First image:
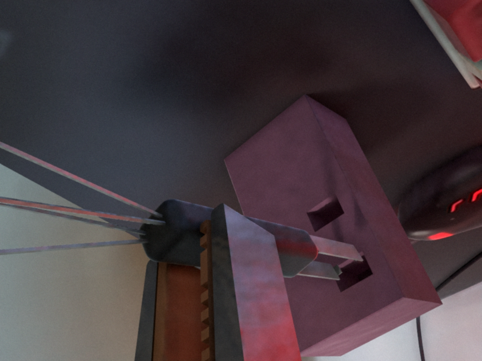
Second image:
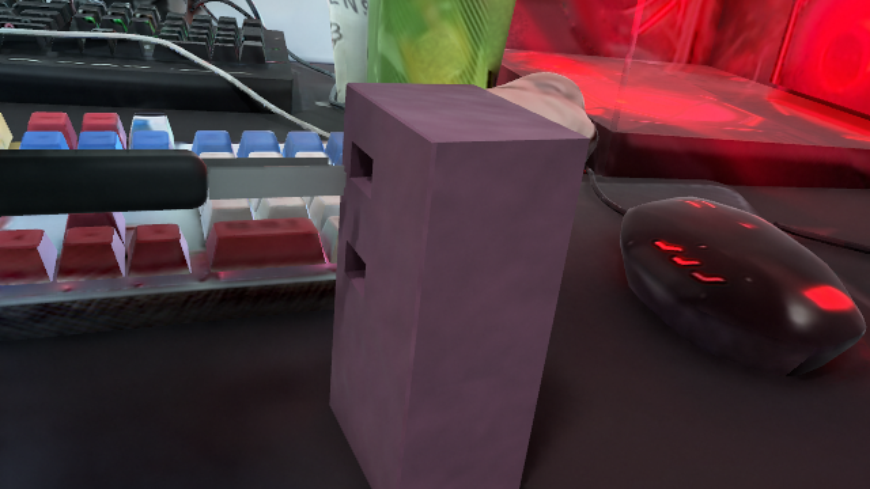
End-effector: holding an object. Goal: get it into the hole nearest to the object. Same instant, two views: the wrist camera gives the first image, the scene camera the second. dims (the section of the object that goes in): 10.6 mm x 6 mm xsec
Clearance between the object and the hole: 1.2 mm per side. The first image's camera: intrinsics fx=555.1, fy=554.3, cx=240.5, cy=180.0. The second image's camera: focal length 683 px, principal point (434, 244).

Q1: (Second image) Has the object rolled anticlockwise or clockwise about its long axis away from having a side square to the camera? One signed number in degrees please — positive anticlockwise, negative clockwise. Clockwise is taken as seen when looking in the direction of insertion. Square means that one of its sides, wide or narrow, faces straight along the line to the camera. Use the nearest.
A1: -11

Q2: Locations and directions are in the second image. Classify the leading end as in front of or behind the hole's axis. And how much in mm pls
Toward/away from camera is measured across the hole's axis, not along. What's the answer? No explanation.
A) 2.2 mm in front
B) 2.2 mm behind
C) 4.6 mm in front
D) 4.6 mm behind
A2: B

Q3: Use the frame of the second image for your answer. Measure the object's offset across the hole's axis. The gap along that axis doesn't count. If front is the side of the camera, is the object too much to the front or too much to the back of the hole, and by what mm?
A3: Too much to the back, 2.2 mm.

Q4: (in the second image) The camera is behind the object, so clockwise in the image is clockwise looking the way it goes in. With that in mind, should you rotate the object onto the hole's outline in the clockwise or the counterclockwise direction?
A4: Rotate it in the clockwise direction.

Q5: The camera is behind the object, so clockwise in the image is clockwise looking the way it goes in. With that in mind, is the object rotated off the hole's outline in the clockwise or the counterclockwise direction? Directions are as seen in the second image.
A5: It's rotated off in the counterclockwise direction.

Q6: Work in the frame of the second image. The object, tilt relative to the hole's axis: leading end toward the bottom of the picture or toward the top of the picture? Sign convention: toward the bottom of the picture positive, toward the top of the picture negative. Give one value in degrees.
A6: 2

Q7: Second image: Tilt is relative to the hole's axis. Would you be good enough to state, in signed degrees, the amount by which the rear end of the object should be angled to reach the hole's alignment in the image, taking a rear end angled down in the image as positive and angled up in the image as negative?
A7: +2°

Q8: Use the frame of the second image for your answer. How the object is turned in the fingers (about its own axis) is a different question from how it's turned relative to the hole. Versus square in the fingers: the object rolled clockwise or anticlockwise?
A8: anticlockwise

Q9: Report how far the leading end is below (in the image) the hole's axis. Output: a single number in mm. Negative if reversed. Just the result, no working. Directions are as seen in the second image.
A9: 1.1

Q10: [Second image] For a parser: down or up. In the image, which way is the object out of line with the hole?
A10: down
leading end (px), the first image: (346, 262)
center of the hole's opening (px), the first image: (351, 271)
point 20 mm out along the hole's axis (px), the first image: (318, 264)
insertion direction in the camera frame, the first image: [0.64, 0.23, 0.74]
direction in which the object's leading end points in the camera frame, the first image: [0.63, 0.20, 0.75]
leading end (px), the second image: (337, 175)
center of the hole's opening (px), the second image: (361, 169)
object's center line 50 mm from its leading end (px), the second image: (64, 180)
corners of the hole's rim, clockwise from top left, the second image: (351, 140), (373, 159), (370, 199), (349, 177)
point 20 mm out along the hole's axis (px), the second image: (263, 173)
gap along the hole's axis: 4.3 mm
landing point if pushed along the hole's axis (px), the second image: (357, 174)
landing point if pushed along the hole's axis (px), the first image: (353, 264)

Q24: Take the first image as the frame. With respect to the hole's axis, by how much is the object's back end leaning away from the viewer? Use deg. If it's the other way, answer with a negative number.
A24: -1

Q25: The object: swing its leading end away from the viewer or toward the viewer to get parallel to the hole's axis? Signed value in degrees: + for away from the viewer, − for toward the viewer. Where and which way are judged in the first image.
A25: -1
